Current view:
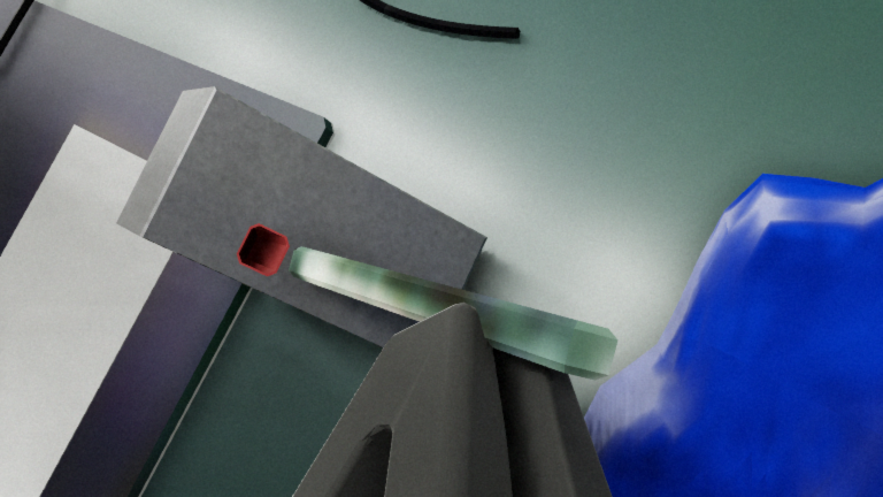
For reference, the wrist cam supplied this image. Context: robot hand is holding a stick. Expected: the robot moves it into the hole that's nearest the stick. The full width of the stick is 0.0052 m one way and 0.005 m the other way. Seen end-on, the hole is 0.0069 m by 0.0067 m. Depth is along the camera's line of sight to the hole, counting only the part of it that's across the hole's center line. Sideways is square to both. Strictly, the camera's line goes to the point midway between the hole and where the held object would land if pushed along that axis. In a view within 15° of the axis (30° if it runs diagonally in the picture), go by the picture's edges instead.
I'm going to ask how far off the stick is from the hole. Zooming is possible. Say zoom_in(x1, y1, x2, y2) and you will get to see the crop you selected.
zoom_in(160, 170, 350, 360)
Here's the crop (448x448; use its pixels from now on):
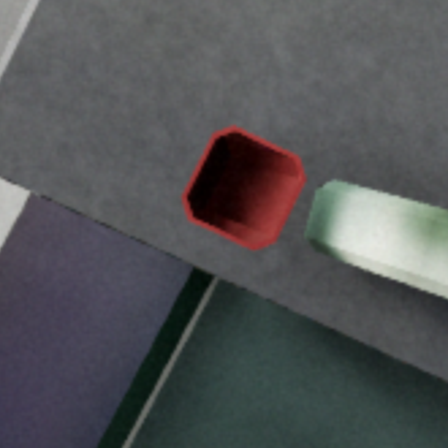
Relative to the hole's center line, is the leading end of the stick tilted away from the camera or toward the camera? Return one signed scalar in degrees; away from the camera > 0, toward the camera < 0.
-0.2
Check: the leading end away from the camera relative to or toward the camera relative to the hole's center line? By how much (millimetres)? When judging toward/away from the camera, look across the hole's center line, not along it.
away, 5 mm
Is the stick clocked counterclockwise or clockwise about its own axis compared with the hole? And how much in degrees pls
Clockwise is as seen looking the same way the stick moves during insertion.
counterclockwise, 10.7°
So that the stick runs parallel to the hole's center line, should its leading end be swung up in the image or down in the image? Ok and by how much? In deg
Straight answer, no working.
up, 1.2°
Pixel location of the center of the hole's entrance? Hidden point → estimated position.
(244,188)
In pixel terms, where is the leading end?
(345,220)
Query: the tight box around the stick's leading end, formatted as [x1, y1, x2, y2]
[300, 176, 389, 264]
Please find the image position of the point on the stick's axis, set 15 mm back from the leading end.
(427,245)
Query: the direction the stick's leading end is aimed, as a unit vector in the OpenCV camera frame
[-0.46, -0.09, 0.88]
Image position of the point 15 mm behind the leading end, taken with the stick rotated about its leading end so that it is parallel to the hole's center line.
(424,250)
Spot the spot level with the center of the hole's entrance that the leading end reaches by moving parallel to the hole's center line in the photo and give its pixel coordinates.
(309,207)
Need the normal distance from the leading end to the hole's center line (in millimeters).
5 mm
